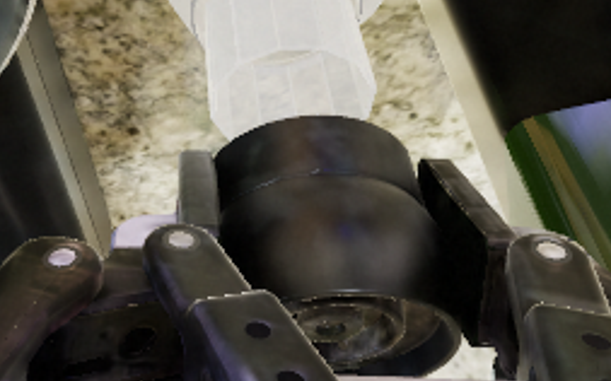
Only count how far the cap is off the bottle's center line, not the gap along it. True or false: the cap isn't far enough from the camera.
False
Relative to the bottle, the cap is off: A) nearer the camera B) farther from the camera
B
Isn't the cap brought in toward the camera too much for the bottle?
No
